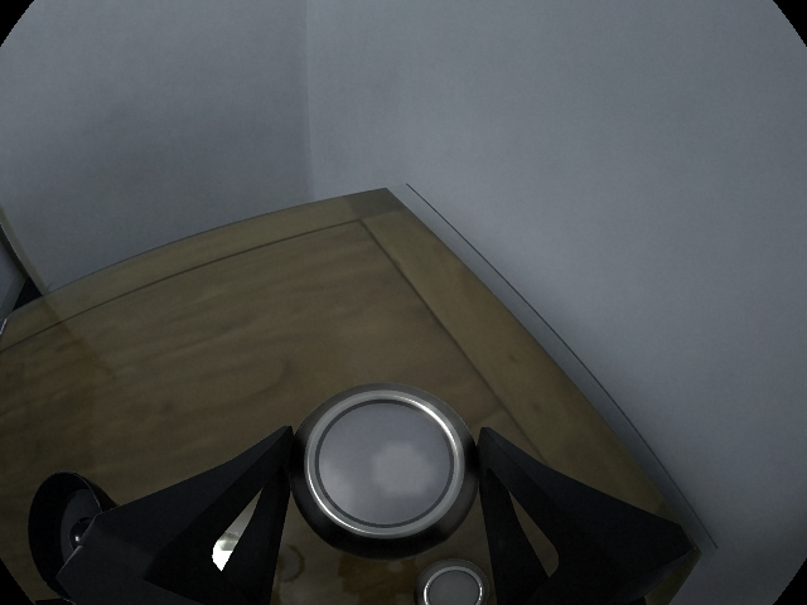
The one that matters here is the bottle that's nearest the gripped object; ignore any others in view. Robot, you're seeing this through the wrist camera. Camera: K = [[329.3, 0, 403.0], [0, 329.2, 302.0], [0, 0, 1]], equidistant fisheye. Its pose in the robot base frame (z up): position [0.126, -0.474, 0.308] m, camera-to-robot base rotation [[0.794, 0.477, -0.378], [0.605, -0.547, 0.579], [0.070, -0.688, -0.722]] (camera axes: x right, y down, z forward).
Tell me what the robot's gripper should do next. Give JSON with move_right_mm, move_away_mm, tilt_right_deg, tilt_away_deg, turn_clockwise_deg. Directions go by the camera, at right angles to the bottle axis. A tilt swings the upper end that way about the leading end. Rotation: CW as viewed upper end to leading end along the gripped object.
{"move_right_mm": -4.3, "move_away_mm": 3.7, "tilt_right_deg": 1, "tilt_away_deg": 0, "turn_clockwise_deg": 0}

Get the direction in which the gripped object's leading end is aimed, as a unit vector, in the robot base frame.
[0.02, 0.01, -1.00]

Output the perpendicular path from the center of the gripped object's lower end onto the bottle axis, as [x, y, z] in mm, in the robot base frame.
[-5.7, 0.2, 0.0]
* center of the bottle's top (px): (371, 460)
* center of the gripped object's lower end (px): (384, 470)
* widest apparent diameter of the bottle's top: 169 px
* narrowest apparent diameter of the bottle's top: 156 px
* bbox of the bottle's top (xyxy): [287, 386, 456, 544]
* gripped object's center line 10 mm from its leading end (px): (384, 462)
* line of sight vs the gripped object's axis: 15 deg
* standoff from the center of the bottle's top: 1.0 mm
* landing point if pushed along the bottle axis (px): (384, 470)
